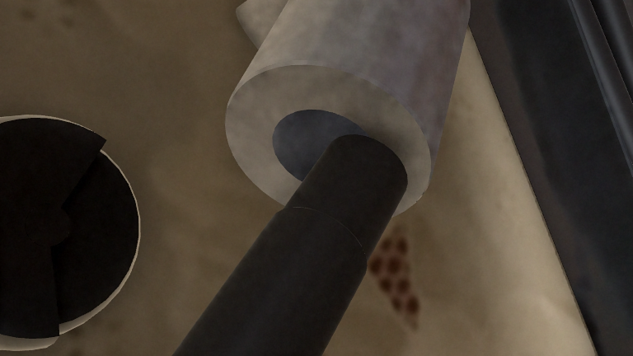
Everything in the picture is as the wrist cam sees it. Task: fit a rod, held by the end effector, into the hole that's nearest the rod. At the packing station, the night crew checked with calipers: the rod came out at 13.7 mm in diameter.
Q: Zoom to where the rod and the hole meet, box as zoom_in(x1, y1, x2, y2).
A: zoom_in(240, 16, 580, 356)
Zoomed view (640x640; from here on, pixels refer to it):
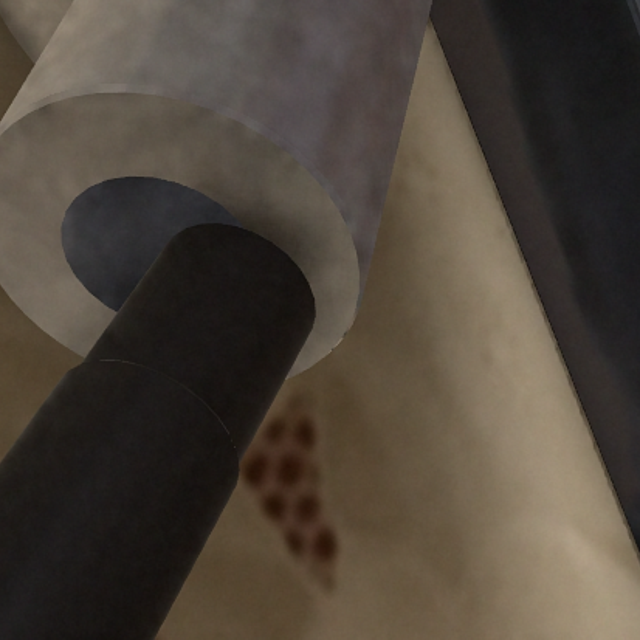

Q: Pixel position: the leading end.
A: [238, 287]

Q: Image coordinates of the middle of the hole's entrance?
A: [159, 258]

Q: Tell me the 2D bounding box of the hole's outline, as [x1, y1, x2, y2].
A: [61, 176, 261, 331]

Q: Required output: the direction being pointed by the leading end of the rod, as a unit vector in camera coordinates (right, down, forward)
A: [0.43, -0.62, 0.66]

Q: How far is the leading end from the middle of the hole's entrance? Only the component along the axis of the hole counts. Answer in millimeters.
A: 3 mm

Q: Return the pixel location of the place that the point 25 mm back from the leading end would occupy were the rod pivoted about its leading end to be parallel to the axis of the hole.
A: [146, 562]

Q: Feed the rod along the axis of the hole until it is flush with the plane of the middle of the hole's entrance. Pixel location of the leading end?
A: [248, 259]

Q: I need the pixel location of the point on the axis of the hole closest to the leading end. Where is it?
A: [148, 285]

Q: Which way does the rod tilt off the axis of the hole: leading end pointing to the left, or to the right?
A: Right

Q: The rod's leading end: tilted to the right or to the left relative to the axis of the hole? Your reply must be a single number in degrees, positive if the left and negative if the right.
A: -9.7

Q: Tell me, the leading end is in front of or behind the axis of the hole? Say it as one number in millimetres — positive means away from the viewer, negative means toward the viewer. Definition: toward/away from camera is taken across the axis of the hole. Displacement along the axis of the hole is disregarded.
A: -3

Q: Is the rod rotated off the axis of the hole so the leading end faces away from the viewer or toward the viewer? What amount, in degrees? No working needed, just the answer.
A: Away, 0.8°
